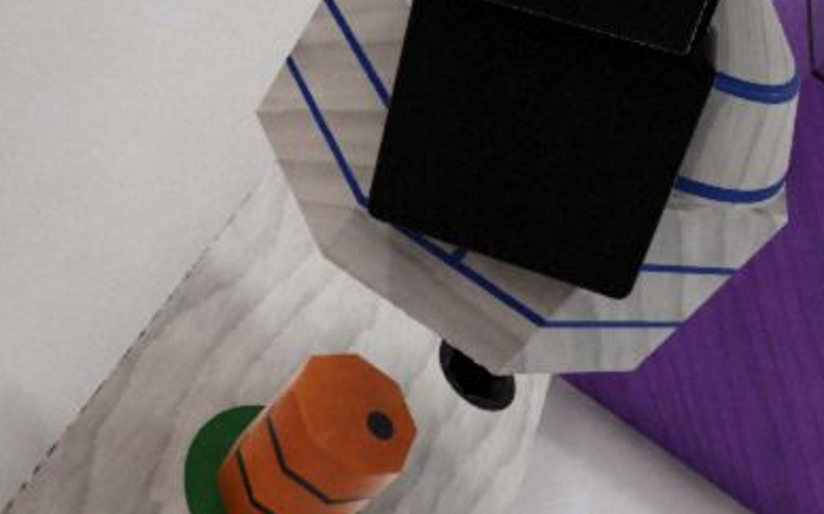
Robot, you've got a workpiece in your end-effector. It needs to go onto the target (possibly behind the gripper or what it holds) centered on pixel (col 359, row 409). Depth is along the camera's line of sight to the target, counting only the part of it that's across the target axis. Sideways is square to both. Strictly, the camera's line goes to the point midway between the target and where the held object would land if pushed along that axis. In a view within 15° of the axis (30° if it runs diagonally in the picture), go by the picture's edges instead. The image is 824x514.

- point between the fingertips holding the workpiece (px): (550, 103)
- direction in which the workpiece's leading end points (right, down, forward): [-0.46, 0.70, 0.54]
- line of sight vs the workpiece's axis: 59.8°
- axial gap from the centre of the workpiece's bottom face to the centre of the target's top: 33 mm
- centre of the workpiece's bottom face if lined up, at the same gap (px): (534, 230)
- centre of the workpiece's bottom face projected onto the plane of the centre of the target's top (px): (295, 386)
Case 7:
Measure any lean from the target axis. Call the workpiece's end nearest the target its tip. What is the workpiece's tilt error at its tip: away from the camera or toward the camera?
The tip is off by 4.3° toward the camera.
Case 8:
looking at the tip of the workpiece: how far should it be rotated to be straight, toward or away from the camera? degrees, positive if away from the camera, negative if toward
+4.3°
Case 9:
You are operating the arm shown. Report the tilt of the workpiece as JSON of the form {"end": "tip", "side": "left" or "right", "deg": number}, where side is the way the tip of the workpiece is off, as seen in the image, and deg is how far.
{"end": "tip", "side": "right", "deg": 3.2}
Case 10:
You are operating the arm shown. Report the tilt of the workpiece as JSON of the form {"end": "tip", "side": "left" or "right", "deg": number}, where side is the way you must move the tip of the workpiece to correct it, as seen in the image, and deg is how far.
{"end": "tip", "side": "left", "deg": 3.2}
